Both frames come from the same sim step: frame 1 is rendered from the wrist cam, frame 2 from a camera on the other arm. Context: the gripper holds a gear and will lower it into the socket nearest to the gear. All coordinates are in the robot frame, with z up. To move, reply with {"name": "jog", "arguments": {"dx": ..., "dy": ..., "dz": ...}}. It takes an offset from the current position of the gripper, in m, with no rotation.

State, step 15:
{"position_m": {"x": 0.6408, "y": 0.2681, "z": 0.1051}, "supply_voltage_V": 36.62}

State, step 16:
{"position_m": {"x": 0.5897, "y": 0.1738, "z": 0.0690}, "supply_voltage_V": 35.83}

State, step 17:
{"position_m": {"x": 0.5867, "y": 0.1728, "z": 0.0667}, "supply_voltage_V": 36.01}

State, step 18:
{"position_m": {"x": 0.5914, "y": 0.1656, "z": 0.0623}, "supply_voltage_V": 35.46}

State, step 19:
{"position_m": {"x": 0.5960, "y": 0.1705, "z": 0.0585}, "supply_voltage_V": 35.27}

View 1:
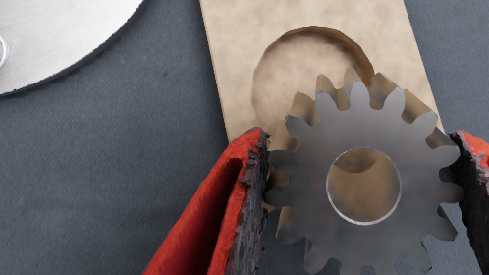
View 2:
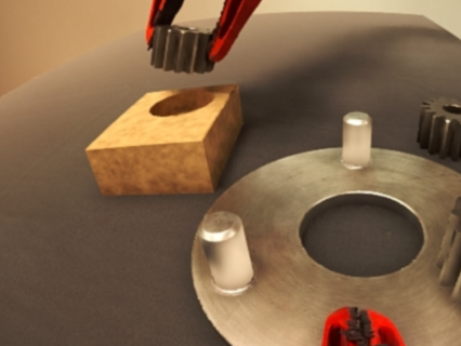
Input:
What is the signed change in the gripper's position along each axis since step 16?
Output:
{"x": 0.0063, "y": -0.0033, "z": -0.0105}

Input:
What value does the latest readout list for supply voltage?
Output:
35.27 V

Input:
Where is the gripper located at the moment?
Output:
{"x": 0.5960, "y": 0.1705, "z": 0.0585}
